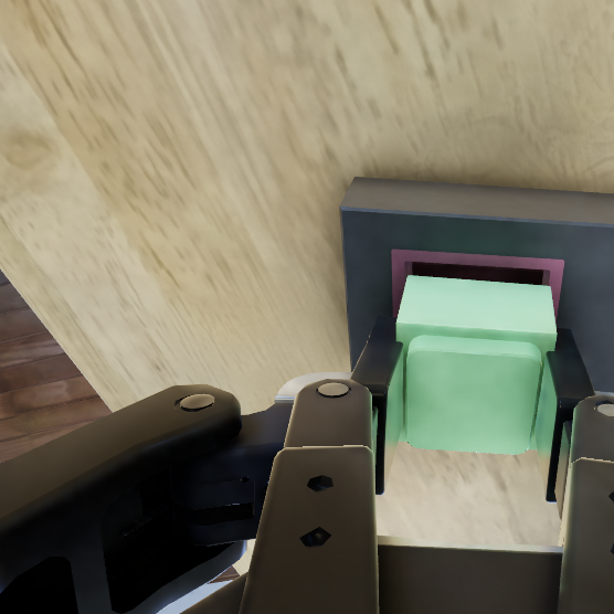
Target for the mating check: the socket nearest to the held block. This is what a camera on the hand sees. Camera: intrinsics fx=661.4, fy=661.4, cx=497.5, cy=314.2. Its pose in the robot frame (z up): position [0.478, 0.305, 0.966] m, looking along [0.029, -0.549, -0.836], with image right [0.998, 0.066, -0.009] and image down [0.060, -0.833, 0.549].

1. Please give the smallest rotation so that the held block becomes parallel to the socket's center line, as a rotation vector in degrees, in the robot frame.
[1, 0, 0]

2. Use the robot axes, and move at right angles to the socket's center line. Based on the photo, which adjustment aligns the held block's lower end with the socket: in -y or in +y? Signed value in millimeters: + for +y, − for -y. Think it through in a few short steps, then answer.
Move right ≈ -0.3 mm, along [1.00, -0.01, 0.00]
Move away from the camera ≈ -1.7 mm, along [-0.01, -1.00, 0.00]
y: -0.3 × -0.01 + -1.7 × -1.0 = 1.7 mm
So: 1.7

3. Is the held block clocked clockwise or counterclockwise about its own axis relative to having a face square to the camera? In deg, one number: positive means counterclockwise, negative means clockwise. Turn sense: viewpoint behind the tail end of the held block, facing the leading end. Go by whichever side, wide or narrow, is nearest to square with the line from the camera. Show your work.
Across its leading end, its midline runs from (406, 333) to (542, 343)
Square to the camera, that would run from (406, 335) to (542, 342)
So it's rolled about 1° clockwise
So: -1

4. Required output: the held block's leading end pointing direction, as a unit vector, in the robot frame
[-0.01, -0.02, -1.00]

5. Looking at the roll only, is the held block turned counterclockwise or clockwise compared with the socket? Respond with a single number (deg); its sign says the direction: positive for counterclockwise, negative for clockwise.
-1

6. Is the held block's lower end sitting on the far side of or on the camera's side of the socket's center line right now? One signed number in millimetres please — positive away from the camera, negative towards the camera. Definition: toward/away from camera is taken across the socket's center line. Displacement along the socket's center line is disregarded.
1.7

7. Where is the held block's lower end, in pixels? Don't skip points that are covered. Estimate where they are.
(474, 338)

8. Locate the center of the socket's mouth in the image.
(474, 325)

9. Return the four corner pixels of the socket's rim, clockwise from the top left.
(404, 261), (550, 270), (536, 383), (405, 375)

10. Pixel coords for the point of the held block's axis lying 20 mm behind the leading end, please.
(471, 393)

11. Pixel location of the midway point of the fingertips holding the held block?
(472, 364)

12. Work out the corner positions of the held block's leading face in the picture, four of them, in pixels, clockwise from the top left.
(407, 274), (550, 285), (534, 395), (405, 387)

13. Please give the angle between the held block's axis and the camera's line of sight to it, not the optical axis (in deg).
35°

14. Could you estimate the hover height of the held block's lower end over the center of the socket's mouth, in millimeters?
2.9 mm

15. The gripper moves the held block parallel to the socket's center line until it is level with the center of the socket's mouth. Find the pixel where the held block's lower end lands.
(475, 331)

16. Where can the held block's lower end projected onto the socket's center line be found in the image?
(473, 332)
